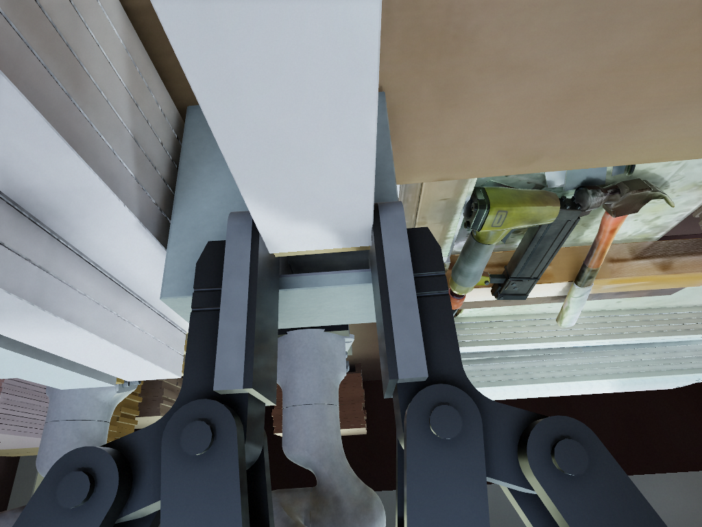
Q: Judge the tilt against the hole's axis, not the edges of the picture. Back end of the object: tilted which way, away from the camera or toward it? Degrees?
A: Toward the camera, 2°
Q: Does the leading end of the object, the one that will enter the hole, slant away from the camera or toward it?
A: away
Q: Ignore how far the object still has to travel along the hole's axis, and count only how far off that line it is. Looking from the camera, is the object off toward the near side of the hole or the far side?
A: Near side
